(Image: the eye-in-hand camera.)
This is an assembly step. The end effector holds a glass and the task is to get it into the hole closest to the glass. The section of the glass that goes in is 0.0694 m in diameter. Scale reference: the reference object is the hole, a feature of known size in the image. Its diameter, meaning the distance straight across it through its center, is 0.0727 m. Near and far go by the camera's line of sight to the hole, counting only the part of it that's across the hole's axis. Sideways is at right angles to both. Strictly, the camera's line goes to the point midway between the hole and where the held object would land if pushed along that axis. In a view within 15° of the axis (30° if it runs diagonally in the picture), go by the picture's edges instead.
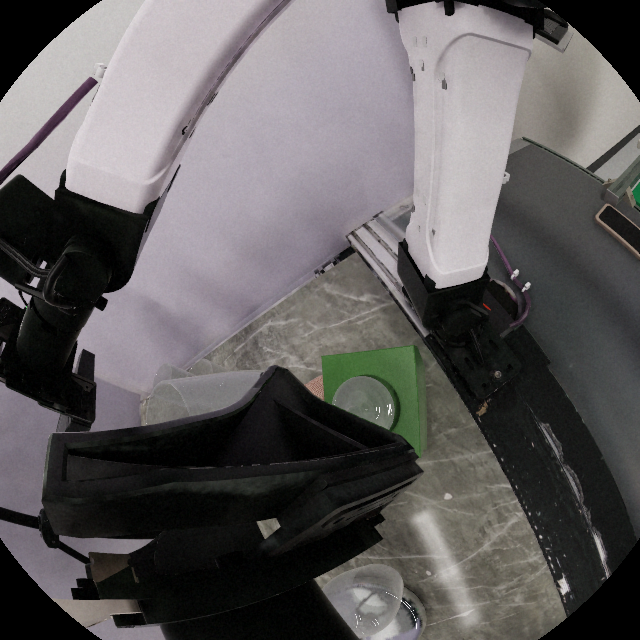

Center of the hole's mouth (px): (366, 408)
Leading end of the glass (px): (362, 409)
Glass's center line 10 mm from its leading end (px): (358, 411)
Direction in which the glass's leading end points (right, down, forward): [0.56, 0.17, 0.81]
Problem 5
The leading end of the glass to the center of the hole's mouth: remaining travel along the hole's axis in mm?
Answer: Unclear at this size: roughly 2 to 32 mm. A closer look would help.
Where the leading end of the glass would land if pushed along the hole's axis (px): (366, 408)
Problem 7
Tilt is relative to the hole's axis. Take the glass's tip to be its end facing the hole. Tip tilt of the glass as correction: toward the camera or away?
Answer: As correction, the tip should be tilted 5° away from the camera.
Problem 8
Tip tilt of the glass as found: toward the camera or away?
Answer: As found, the tip is tilted 5° toward the camera.
